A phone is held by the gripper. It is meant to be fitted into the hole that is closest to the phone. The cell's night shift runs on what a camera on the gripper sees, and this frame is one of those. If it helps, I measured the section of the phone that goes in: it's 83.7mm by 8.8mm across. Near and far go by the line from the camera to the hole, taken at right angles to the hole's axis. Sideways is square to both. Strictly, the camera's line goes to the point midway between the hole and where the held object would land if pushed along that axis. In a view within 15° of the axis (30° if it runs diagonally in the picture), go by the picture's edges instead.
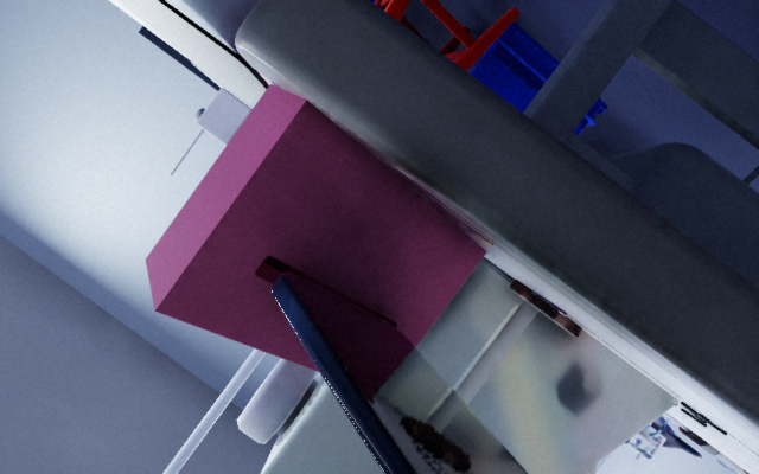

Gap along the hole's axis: 3.0 mm

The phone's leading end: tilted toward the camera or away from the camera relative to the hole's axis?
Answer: Toward

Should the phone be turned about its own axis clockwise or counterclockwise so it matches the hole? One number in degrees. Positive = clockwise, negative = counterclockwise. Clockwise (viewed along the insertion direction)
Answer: 0
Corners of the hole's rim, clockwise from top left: [268, 253], [398, 323], [386, 340], [252, 274]
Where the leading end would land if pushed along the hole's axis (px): [335, 302]
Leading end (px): [337, 305]
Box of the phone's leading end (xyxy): [276, 271, 387, 332]

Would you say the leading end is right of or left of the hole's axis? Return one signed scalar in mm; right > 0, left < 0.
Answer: 0.3
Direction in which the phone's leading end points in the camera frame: [-0.50, -0.43, 0.76]
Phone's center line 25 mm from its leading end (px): [363, 337]
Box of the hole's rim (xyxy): [252, 253, 398, 340]
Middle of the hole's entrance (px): [334, 302]
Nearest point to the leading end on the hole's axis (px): [337, 305]
